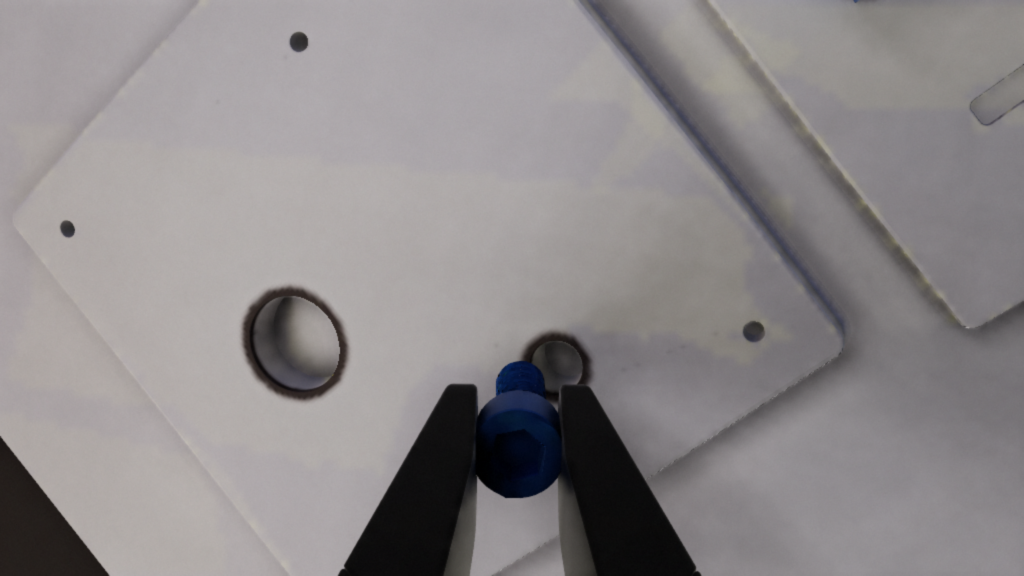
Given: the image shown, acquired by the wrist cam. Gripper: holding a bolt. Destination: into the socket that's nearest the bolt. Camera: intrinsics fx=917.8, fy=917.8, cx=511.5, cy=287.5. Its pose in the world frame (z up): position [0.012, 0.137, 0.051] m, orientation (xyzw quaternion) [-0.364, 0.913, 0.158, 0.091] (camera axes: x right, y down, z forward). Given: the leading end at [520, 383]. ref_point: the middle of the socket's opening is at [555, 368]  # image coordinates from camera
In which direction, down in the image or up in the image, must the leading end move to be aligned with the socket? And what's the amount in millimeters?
0.5 mm up
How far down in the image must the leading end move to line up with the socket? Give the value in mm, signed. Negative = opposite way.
-0.5
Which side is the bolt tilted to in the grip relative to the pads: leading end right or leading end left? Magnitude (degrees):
1 degree right
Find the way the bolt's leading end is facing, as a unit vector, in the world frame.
[0.20, 0.17, -0.96]
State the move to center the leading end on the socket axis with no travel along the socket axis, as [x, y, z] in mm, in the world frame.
[-2.6, -2.9, 0.0]
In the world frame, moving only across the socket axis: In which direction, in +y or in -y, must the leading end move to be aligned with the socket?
-y
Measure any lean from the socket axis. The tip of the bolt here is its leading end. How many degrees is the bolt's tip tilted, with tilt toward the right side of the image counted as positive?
-15°
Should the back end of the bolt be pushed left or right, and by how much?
Left, 15°
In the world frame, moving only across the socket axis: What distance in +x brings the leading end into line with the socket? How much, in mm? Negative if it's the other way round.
-2.6
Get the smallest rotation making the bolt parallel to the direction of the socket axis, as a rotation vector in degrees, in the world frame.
[-10, 12, 0]
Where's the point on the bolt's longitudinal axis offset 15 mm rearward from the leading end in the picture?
[519, 417]
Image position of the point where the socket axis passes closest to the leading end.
[544, 382]
